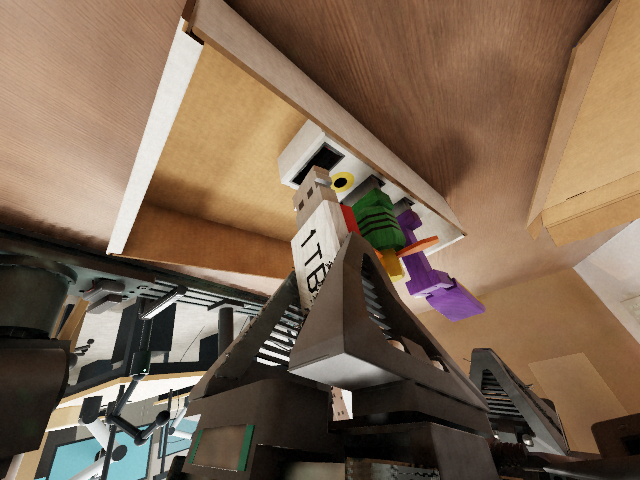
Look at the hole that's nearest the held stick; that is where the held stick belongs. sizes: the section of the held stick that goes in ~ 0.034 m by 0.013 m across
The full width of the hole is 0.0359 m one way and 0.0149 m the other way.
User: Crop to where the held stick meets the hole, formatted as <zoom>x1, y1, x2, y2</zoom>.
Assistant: <zoom>250, 120, 420, 290</zoom>
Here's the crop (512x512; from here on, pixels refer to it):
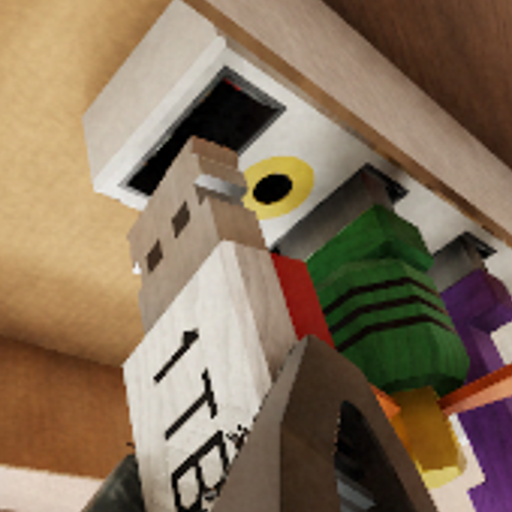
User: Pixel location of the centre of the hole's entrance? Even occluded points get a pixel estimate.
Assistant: (200, 148)
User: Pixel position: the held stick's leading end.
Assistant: (178, 190)
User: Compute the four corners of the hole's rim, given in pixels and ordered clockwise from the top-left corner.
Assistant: (225, 74), (277, 110), (179, 208), (126, 184)
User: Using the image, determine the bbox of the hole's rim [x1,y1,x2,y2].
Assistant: [126, 74, 277, 208]
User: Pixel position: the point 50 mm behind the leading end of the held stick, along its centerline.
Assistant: (219, 358)
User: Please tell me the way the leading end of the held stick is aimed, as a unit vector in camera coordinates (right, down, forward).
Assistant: [-0.19, -0.83, 0.52]
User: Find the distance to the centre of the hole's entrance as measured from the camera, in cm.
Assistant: 18.9 cm
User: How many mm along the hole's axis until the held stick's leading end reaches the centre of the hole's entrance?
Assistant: 12.3 mm
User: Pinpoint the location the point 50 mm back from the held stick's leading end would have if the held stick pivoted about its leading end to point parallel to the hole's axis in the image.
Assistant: (219, 359)
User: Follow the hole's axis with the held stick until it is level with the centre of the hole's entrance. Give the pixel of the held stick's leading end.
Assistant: (169, 156)
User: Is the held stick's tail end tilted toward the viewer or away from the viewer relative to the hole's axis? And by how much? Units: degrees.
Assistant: Toward, 1°
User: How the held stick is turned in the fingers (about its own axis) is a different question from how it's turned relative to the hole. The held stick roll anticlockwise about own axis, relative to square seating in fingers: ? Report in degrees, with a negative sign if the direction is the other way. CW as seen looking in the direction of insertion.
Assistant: 10
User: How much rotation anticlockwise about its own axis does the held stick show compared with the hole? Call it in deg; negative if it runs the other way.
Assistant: 10
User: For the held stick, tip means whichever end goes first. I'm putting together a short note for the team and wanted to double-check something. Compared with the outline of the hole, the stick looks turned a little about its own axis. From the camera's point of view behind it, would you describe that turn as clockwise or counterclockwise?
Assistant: Counterclockwise
